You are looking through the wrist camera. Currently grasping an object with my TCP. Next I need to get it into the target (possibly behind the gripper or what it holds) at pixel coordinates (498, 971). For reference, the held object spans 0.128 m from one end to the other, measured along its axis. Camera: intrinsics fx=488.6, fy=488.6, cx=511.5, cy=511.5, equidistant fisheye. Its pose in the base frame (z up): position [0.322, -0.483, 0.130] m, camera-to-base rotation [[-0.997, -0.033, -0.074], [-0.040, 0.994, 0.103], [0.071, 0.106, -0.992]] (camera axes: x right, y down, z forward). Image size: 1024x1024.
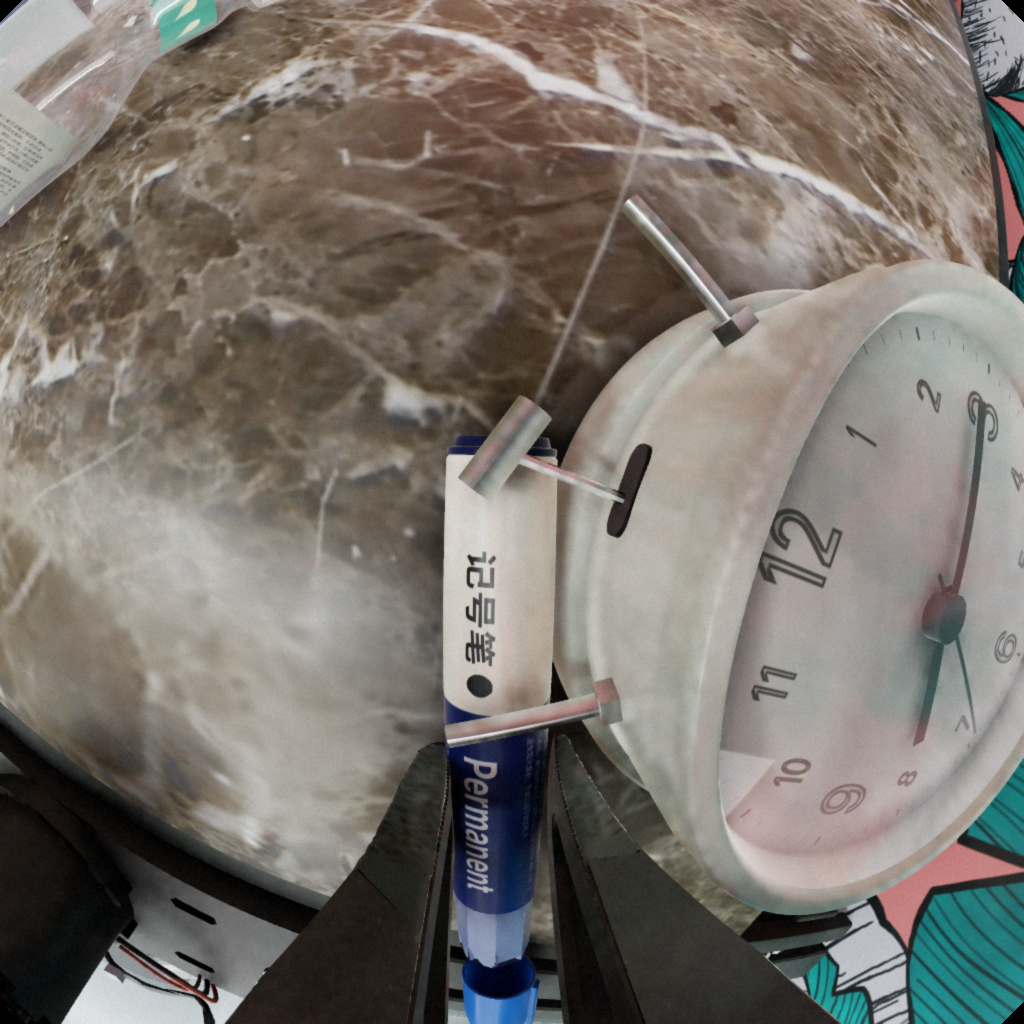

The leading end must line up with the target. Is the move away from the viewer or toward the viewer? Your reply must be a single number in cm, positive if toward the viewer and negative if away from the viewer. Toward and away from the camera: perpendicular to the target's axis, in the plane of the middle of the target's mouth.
0.16

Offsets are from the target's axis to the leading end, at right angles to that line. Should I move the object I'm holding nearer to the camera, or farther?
I should move it nearer.

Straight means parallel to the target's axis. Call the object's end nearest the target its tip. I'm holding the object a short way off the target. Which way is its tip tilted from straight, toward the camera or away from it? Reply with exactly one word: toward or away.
away

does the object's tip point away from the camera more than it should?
yes

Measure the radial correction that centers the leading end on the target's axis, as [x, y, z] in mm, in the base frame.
[-1.4, -0.1, 1.7]

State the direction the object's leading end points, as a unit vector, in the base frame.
[-0.02, 1.00, -0.02]

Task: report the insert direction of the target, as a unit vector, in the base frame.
[0.00, 1.00, 0.04]

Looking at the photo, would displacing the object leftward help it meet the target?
No

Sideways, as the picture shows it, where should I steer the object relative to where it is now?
Further right

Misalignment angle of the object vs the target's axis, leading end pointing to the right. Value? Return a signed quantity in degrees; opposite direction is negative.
1
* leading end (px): (494, 942)
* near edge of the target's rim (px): (498, 997)
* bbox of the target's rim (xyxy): [464, 948, 532, 996]
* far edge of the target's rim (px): (499, 947)
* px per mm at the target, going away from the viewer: 2.6
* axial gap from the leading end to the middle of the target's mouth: 1.42 cm
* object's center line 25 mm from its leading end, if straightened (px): (496, 886)
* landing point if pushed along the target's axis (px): (493, 967)
